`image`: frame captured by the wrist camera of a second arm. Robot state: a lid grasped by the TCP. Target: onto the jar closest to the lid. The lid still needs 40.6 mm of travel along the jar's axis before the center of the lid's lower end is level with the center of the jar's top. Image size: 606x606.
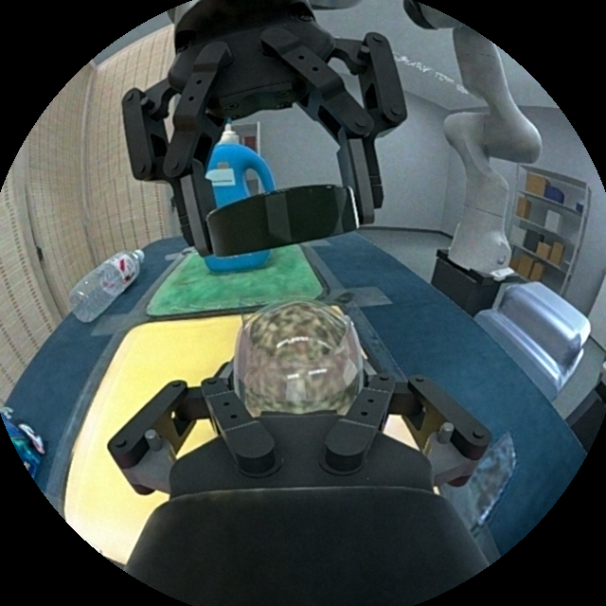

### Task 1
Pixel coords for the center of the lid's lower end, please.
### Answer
[286, 239]

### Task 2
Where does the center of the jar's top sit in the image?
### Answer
[296, 311]

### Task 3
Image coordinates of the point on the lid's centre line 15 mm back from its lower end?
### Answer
[280, 207]

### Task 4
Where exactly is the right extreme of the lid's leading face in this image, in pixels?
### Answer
[356, 228]

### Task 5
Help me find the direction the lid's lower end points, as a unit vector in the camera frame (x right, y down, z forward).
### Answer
[0.18, 0.92, 0.35]

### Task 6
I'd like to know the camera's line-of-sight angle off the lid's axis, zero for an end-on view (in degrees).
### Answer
86°

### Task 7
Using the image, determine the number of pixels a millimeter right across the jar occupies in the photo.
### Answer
1.8

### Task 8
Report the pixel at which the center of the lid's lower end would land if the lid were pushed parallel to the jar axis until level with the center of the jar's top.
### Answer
[288, 314]

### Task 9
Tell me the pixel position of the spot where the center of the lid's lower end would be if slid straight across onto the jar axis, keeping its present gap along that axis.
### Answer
[296, 238]

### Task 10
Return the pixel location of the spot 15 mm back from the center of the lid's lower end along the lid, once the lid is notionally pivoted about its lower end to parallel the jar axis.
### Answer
[285, 207]

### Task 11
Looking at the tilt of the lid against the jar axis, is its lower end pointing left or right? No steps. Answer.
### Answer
right

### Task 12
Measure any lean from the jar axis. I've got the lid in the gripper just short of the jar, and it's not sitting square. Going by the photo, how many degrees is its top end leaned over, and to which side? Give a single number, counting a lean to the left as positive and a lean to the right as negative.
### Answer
10°

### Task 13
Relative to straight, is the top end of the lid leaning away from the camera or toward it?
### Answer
It leans 11 degrees away from the camera.

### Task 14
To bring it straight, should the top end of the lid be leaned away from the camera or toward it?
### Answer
Lean it 11 degrees toward the camera.

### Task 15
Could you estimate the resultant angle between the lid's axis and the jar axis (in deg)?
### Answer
15°
